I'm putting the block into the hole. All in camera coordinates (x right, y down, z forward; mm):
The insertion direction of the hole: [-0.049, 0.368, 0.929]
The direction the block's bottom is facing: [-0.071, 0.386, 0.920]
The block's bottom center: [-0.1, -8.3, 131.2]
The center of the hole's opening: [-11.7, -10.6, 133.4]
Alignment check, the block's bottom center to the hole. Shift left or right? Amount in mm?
left, 11.6 mm
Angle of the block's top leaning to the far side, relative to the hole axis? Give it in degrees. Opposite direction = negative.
1
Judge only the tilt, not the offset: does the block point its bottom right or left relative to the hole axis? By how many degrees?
left, 1°
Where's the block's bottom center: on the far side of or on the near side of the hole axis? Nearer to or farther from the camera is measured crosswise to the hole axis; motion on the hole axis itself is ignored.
near side
